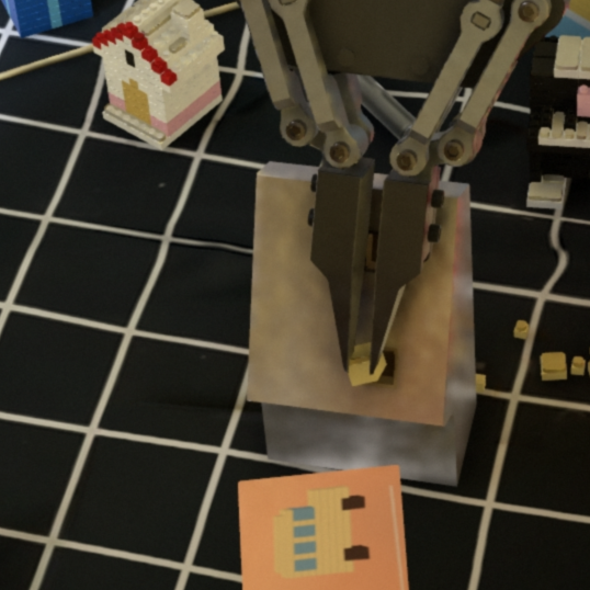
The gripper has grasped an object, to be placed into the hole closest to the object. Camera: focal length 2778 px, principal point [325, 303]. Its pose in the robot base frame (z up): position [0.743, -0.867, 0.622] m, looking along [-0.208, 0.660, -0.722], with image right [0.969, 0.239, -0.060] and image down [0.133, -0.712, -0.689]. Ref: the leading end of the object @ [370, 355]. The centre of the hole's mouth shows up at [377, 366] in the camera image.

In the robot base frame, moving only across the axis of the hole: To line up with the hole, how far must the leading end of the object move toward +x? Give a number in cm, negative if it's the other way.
0.20
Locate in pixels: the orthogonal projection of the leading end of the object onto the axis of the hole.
[376, 368]
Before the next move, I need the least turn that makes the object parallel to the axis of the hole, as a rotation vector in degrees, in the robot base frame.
[-5, 0, 0]
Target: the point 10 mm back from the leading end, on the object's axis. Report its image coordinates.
[362, 368]
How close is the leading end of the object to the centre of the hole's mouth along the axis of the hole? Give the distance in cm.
0.15 cm
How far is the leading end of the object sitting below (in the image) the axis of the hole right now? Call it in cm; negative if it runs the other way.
-0.37
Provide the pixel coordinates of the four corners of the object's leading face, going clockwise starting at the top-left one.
[353, 345], [378, 339], [386, 364], [361, 370]
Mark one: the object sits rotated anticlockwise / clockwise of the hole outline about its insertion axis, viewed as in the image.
anticlockwise
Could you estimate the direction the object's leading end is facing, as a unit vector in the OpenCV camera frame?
[0.24, -0.37, 0.90]
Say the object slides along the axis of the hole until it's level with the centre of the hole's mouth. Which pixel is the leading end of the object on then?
[371, 353]
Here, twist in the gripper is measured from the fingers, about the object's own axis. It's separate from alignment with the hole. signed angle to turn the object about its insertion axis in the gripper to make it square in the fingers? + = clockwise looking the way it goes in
+22.9°
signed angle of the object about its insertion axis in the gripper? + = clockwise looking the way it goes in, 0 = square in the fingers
-22.9°
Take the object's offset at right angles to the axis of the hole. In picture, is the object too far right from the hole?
No
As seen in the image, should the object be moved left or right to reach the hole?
Right
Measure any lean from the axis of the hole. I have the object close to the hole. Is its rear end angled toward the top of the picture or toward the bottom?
Bottom
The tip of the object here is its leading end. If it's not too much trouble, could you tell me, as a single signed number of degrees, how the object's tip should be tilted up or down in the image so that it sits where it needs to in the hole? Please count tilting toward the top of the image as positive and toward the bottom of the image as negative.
-5.1°
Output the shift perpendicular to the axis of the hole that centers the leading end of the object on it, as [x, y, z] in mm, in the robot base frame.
[2.0, -1.7, -3.1]
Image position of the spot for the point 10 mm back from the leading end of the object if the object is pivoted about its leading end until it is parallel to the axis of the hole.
[362, 366]
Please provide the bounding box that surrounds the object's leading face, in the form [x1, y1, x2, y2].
[353, 339, 386, 370]
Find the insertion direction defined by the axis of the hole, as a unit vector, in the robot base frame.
[0.00, 0.87, -0.48]
